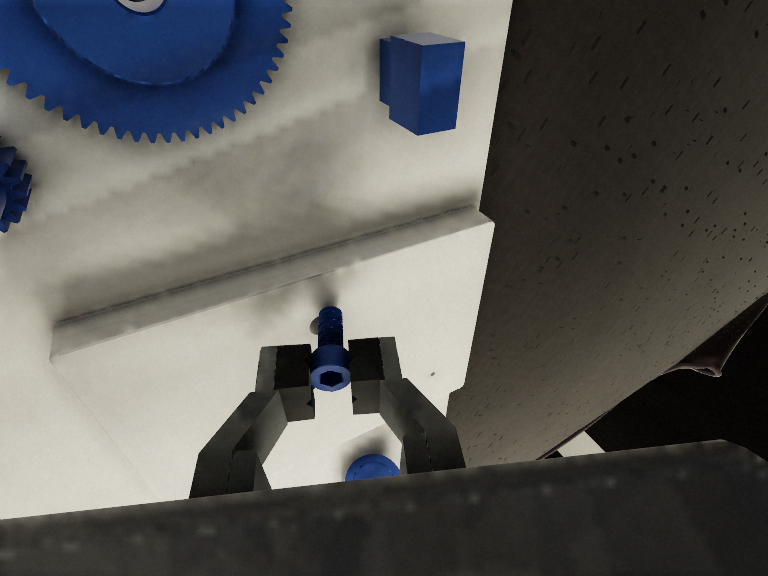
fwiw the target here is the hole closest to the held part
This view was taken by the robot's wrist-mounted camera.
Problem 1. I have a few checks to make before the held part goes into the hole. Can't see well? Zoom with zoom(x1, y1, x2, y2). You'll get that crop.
zoom(280, 220, 440, 380)
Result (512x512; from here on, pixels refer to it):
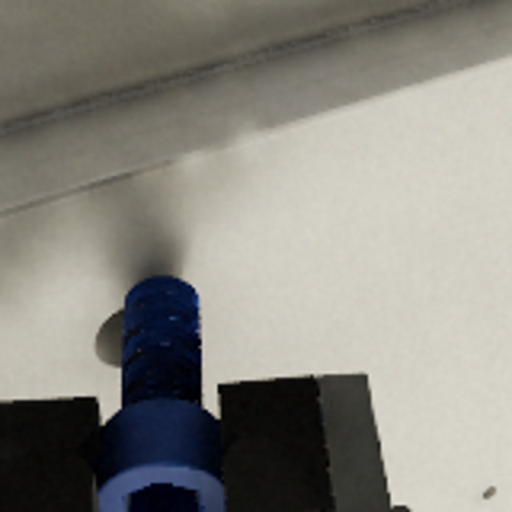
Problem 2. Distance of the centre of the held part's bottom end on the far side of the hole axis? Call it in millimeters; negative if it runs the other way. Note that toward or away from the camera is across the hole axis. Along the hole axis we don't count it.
-5.2
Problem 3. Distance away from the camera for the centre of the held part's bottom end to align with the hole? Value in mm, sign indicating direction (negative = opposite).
5.2
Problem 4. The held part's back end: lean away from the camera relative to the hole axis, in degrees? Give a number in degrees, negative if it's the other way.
-7
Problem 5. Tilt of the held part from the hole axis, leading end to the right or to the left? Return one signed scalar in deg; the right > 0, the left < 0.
21
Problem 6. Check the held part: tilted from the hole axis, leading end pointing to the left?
No
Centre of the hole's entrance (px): (133, 335)
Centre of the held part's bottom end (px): (161, 300)
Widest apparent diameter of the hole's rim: 81 px
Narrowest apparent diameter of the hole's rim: 55 px
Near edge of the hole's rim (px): (118, 311)
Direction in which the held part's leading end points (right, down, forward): [-0.10, -0.63, 0.77]
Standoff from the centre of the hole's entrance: 2.6 mm
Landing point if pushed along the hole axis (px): (152, 286)
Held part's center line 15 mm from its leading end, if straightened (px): (217, 390)
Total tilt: 22°
